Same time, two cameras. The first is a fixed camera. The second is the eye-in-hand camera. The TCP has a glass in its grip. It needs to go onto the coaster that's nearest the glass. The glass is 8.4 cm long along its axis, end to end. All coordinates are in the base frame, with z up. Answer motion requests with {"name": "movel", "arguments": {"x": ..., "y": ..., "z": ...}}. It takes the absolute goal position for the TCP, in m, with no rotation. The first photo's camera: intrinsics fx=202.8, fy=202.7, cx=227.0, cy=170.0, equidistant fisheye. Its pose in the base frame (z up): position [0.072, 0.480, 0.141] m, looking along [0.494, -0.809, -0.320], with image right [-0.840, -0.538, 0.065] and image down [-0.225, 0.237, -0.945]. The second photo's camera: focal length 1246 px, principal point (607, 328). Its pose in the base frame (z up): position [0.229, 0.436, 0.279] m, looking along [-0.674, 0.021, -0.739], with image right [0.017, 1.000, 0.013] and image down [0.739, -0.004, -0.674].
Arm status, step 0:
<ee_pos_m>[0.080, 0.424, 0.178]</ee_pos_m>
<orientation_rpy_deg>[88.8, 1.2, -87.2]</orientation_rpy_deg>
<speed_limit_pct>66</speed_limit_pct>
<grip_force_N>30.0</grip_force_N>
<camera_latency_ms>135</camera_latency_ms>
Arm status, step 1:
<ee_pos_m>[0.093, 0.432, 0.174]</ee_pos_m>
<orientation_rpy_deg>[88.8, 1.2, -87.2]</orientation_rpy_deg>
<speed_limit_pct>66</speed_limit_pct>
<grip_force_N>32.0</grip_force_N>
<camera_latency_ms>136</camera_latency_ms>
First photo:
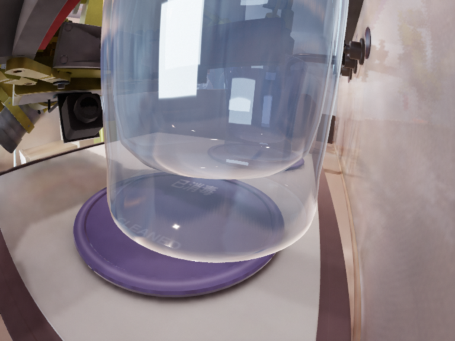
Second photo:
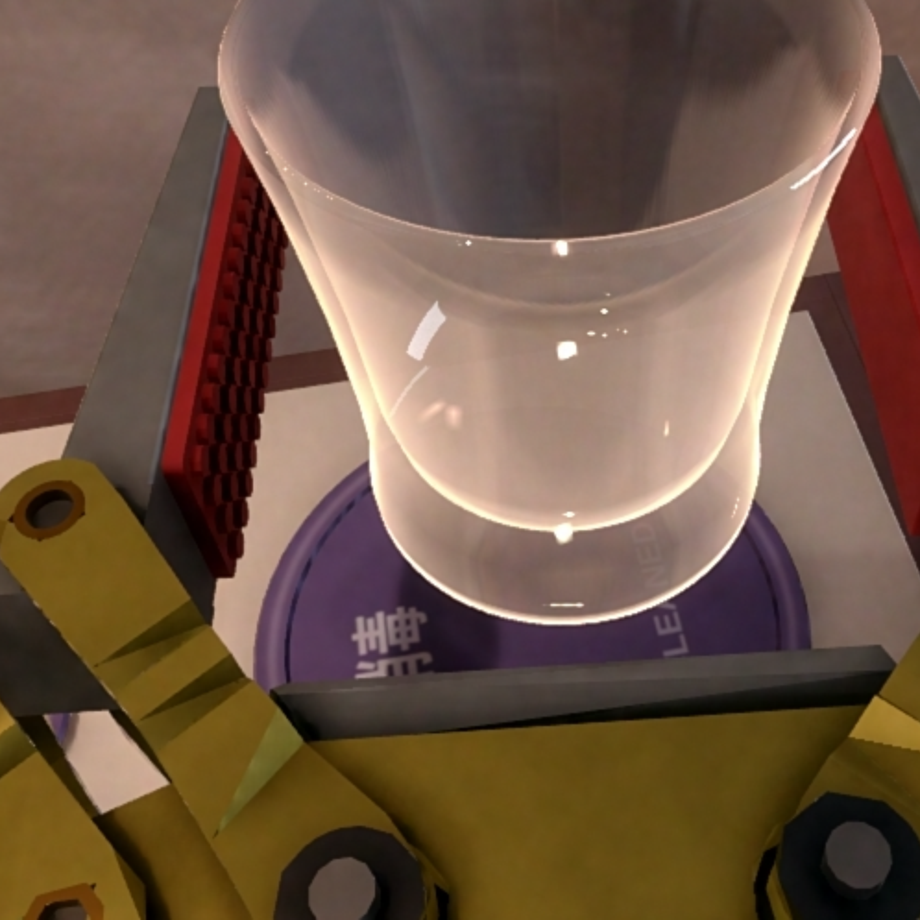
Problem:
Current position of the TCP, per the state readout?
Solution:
[0.093, 0.432, 0.174]

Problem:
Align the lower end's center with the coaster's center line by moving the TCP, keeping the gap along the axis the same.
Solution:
{"name": "movel", "arguments": {"x": 0.115, "y": 0.427, "z": 0.174}}

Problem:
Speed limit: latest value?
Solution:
66%

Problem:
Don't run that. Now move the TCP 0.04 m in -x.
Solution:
{"name": "movel", "arguments": {"x": 0.053, "y": 0.432, "z": 0.174}}
